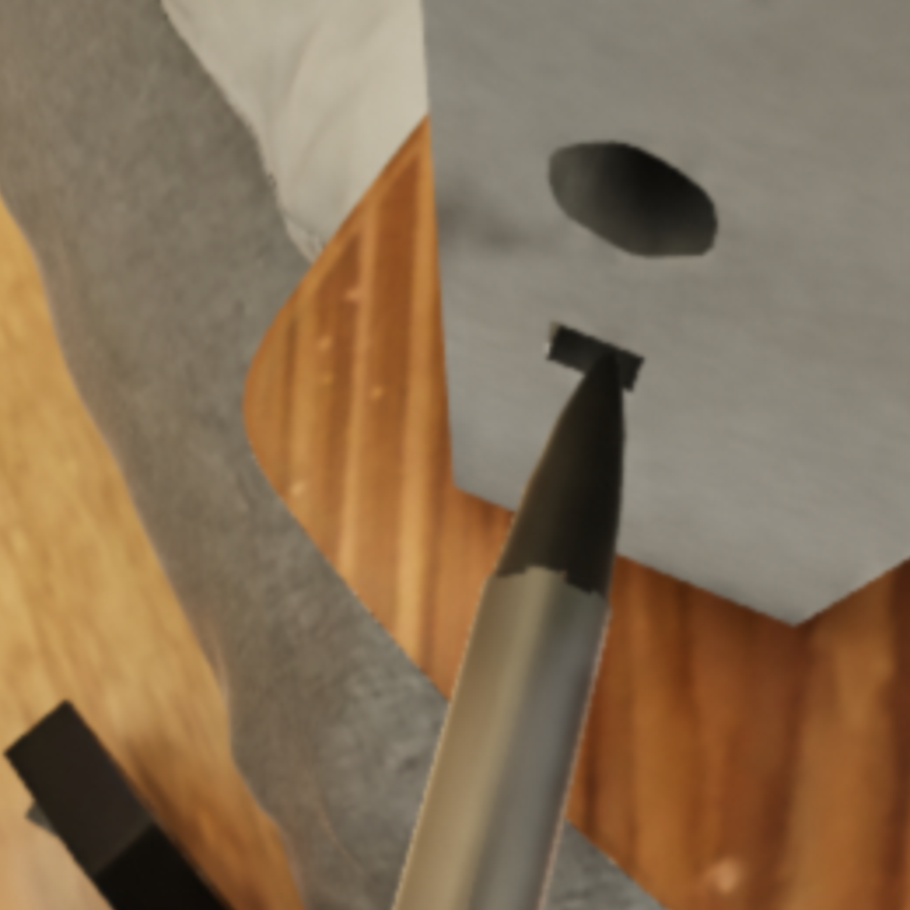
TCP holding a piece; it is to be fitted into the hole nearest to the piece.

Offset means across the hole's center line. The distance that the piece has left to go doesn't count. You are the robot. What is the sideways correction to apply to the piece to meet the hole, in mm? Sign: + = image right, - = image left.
-2.6 mm

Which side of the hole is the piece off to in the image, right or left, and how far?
Right, 2.6 mm

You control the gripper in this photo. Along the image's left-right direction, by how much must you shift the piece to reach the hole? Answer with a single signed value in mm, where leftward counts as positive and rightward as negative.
+2.6 mm

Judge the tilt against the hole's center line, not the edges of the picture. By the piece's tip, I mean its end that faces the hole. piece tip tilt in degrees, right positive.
-7

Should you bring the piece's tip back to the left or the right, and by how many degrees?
The right, 7°

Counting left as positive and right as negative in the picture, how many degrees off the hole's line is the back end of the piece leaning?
-7°

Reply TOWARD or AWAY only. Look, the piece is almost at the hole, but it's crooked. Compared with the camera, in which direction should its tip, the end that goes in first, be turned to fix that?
TOWARD

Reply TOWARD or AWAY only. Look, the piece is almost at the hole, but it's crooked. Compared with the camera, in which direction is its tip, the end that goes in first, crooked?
AWAY

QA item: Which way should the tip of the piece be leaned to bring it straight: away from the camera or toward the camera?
The tip should be leaned 13° toward the camera.

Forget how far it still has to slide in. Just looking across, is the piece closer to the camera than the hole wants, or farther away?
farther away

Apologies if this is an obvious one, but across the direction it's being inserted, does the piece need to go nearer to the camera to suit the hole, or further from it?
nearer

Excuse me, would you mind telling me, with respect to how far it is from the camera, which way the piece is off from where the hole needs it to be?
Too far from the camera
